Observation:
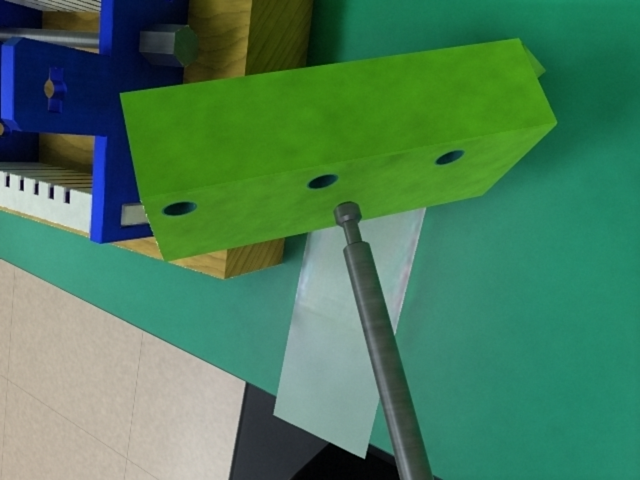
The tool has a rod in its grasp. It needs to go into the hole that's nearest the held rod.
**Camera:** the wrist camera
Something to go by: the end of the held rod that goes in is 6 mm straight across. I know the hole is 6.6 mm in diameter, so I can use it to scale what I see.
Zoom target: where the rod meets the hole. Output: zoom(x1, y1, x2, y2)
zoom(210, 140, 450, 380)
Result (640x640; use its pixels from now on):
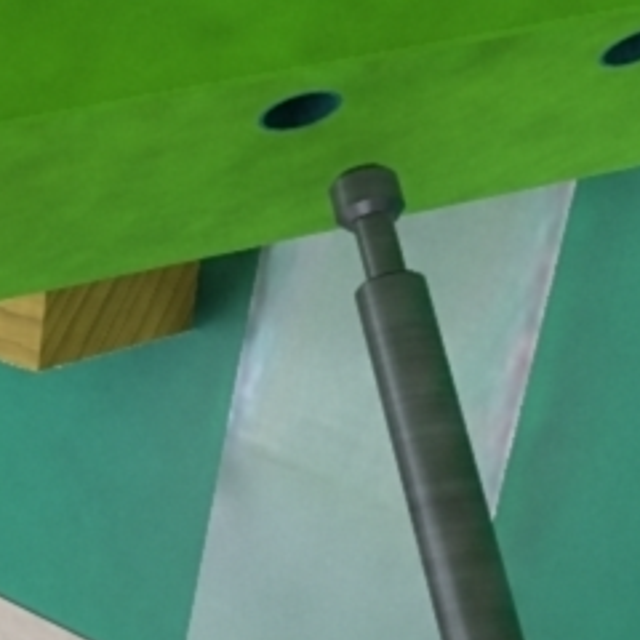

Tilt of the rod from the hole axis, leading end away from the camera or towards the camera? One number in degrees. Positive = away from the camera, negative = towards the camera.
+5

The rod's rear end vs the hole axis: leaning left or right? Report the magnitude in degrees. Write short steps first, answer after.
Leading end at [360, 176]
30 mm back along its center line: [452, 525]
If it were straight, that would be at [469, 525]
The difference has a component of 16.7 px left
At about 13.06 px/mm, that's 16.7 / 13.06 = 1.3 mm
Its rear end leans asin(1.3 / 30) = 2° that way, so its leading end points right
Answer: left, 2°
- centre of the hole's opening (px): [300, 111]
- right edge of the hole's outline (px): [337, 99]
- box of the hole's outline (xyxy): [262, 93, 337, 129]
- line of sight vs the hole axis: 68°
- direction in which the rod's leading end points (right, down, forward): [-0.21, -0.91, 0.37]
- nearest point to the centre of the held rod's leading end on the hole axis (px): [323, 187]
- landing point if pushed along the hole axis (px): [337, 100]
